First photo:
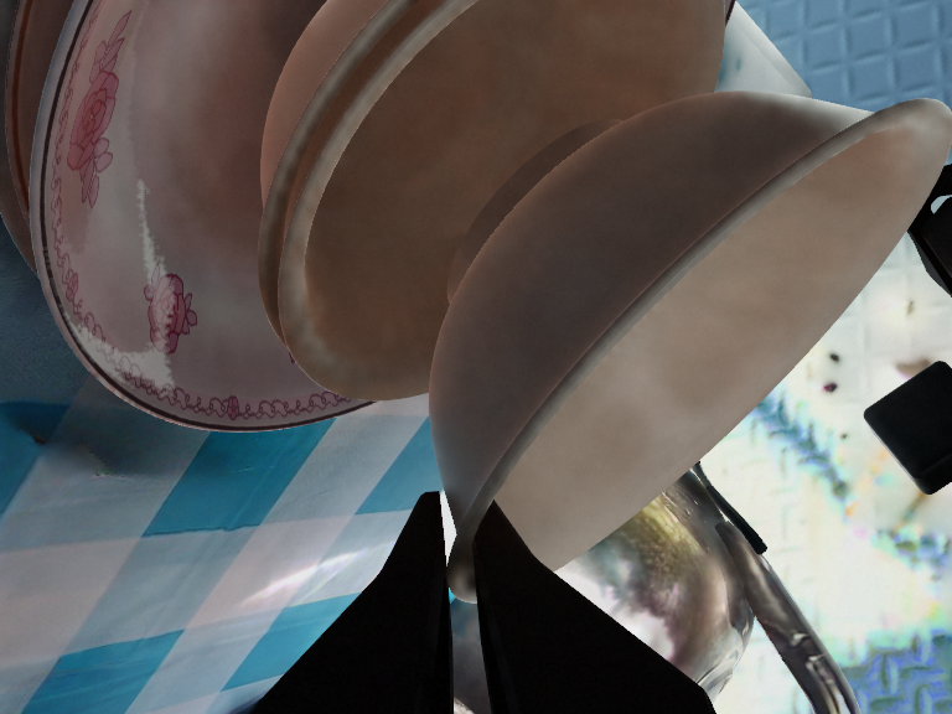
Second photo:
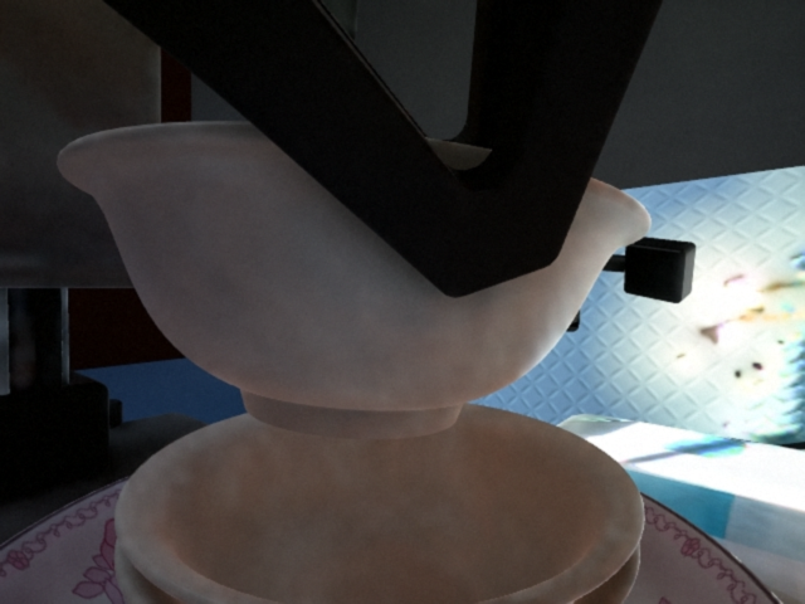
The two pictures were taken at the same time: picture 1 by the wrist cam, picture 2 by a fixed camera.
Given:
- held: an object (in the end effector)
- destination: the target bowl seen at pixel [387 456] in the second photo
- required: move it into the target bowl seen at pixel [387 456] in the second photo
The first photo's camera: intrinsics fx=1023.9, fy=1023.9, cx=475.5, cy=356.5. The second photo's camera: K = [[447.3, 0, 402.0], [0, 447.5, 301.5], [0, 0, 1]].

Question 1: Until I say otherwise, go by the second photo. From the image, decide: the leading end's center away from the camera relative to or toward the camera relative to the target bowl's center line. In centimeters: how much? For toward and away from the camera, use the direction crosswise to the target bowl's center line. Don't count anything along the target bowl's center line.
Toward, 0.68 cm
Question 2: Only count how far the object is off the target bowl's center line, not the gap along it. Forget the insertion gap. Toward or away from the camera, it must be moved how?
Away from the camera
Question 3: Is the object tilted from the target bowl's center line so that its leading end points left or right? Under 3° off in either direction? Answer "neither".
Left
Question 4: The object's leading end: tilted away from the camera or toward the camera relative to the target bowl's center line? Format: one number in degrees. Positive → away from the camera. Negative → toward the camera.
-1.0
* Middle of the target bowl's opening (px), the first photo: (518, 196)
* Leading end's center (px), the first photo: (545, 224)
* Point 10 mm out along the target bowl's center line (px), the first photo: (550, 225)
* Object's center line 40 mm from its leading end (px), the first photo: (695, 367)
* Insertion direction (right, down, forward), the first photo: [-0.63, -0.64, 0.44]
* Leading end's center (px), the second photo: (353, 405)
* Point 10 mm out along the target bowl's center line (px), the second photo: (387, 417)
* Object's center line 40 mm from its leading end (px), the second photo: (368, 234)
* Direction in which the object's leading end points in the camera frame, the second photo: [-0.09, 1.00, 0.01]
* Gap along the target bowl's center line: 1.47 cm
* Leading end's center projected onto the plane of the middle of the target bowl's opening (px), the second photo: (353, 468)
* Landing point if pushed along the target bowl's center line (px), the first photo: (496, 180)
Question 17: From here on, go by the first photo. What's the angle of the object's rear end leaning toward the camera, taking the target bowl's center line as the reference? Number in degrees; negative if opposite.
-4.2
